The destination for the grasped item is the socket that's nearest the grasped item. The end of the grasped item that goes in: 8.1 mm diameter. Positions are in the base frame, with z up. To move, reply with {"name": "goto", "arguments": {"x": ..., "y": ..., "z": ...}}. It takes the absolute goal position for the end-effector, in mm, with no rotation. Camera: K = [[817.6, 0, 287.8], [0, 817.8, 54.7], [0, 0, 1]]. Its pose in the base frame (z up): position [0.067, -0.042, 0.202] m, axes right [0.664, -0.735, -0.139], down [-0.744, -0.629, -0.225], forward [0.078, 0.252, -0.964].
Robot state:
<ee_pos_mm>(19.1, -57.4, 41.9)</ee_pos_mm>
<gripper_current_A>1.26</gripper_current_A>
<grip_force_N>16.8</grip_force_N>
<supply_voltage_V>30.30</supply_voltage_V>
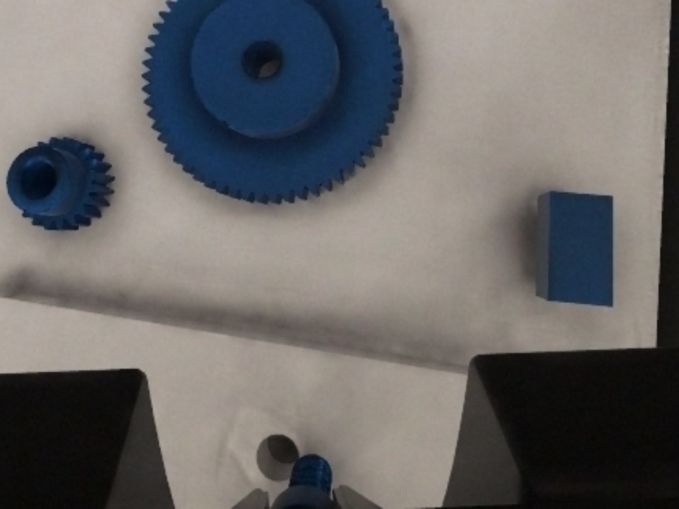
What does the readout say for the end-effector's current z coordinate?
41.9
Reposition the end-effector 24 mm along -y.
{"name": "goto", "arguments": {"x": 19.1, "y": -81.4, "z": 41.9}}
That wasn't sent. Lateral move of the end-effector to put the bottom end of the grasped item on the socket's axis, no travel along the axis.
{"name": "goto", "arguments": {"x": 15.6, "y": -50.4, "z": 41.9}}
